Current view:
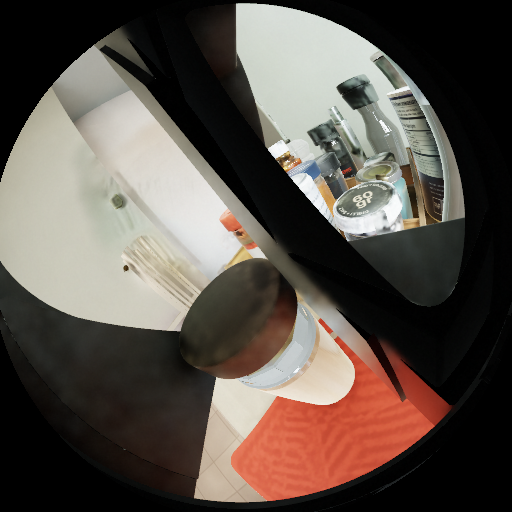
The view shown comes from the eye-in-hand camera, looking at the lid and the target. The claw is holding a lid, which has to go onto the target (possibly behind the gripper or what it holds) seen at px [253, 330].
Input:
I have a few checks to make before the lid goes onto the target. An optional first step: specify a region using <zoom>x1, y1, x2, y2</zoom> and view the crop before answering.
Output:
<zoom>160, 250, 350, 440</zoom>
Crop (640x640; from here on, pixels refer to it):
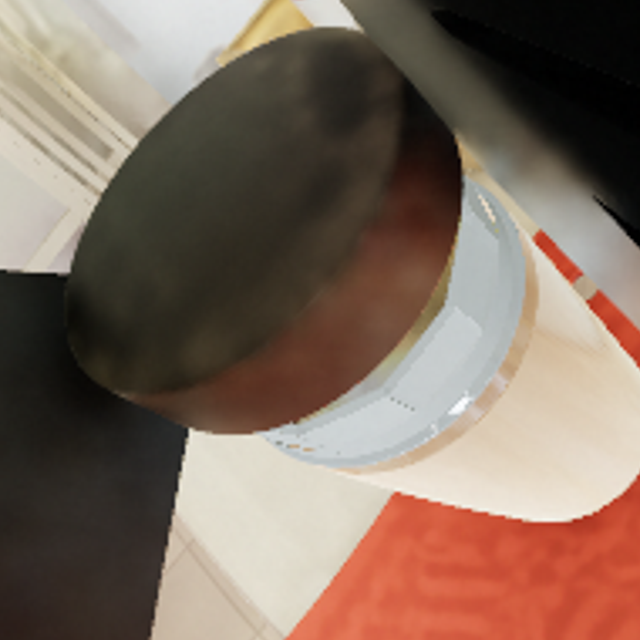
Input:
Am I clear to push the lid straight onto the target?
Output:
Yes. It's lined up and straight, so slide it straight on.
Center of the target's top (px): [313, 270]
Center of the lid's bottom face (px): [275, 241]
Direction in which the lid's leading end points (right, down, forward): [0.59, 0.68, 0.43]
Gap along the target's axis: 7.3 mm
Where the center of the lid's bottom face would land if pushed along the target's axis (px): [311, 269]
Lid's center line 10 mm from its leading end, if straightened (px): [219, 197]
